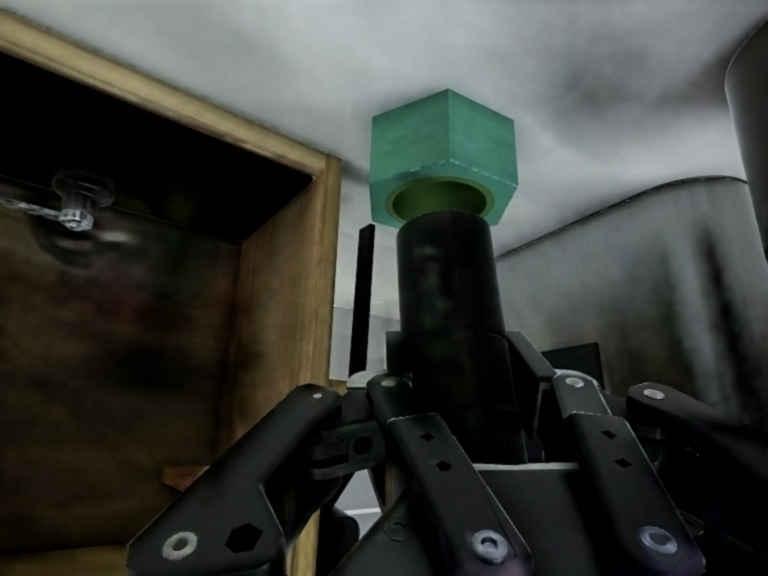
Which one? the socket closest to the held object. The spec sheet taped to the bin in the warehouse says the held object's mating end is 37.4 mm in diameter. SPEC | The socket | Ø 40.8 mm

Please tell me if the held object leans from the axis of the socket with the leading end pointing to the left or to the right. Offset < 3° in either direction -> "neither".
Left
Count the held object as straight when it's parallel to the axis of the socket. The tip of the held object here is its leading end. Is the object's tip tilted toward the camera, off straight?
No.
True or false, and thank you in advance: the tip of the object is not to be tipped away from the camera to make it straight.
True
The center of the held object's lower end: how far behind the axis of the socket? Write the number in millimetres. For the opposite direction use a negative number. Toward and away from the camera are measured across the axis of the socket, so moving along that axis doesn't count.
-10.5
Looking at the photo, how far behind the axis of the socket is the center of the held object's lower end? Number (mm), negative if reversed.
-10.5
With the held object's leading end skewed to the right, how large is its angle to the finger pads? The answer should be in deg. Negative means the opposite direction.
-1
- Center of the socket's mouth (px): [438, 206]
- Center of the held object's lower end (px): [442, 235]
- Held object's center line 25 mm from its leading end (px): [448, 292]
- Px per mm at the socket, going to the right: 2.3
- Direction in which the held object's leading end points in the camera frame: [-0.03, -0.91, 0.41]
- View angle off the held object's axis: 59°
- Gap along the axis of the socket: 19.1 mm
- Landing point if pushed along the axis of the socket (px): [442, 193]
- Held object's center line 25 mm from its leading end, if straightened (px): [443, 295]
